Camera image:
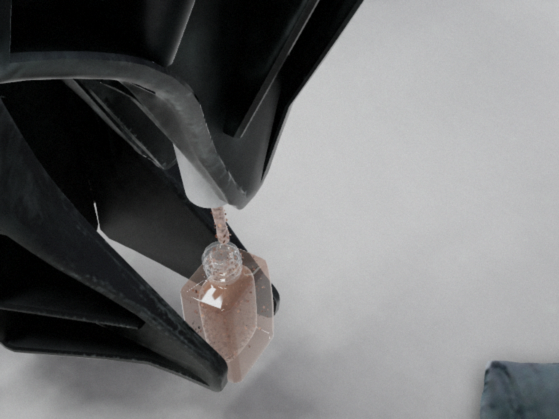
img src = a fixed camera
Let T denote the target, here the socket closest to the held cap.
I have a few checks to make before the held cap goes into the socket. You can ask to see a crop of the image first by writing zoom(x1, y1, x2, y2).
zoom(150, 170, 300, 320)
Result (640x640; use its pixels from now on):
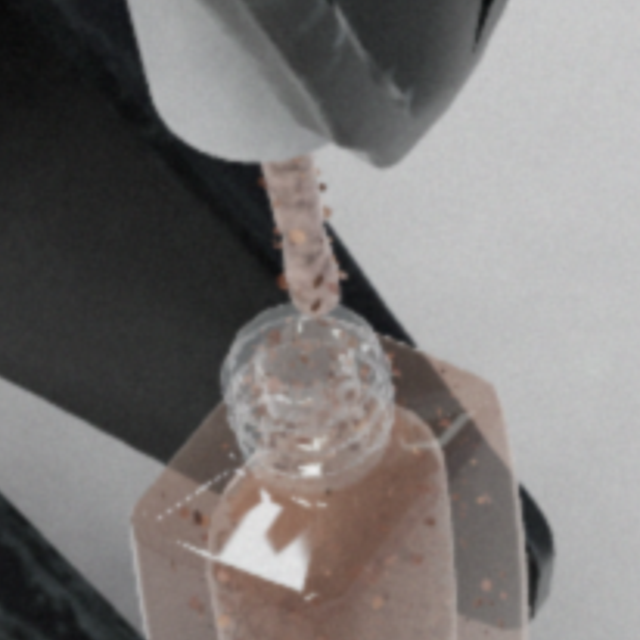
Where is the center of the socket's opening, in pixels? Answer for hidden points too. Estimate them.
(302, 351)
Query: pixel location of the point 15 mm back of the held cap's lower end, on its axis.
(293, 163)
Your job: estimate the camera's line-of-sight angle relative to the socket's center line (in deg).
43
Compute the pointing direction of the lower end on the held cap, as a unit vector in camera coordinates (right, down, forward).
[0.06, 0.60, 0.80]
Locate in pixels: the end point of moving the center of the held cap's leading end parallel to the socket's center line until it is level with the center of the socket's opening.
(335, 402)
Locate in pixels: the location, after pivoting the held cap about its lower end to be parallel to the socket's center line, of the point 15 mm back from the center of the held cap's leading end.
(299, 138)
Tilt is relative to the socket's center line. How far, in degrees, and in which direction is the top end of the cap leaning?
2° to the left
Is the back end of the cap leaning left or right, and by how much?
Left, 2°
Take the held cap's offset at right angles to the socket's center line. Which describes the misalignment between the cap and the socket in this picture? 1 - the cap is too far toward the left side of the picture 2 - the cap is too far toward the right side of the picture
2
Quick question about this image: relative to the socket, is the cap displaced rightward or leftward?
It's displaced rightward.
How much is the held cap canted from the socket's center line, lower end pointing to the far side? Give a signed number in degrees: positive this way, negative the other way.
8
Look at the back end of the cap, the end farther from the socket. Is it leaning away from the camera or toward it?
Toward it
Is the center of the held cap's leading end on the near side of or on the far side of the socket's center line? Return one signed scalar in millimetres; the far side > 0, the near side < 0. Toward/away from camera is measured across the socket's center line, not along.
-5
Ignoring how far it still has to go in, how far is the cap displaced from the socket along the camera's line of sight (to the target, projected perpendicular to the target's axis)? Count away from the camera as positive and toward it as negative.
-5 mm
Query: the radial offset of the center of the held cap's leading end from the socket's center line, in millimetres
6
